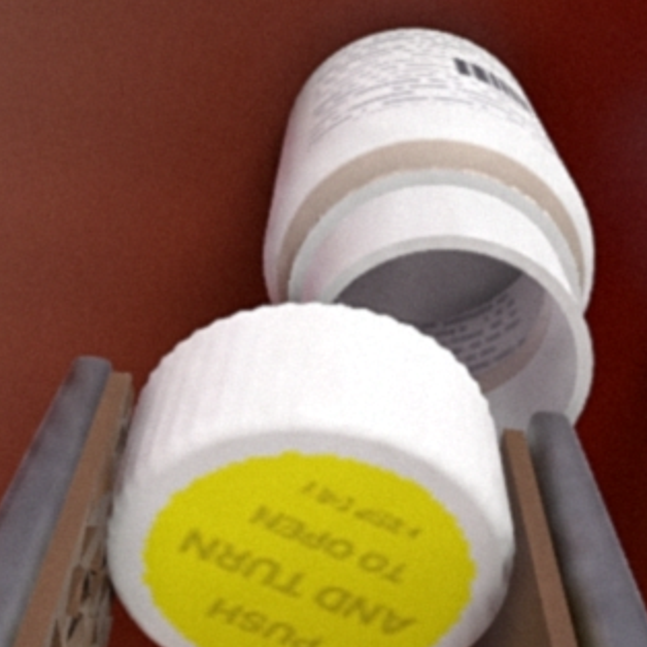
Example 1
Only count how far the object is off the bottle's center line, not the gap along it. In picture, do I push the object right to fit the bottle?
Yes
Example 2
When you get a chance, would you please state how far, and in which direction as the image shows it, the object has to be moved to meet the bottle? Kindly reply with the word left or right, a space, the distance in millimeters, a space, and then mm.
right 13.8 mm
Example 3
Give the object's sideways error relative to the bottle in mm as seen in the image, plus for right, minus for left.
-13.8 mm
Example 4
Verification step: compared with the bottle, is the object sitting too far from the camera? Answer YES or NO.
YES
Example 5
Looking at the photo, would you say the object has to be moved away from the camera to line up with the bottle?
No
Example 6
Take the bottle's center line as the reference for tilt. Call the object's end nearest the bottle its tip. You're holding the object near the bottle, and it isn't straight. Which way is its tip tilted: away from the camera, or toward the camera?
toward
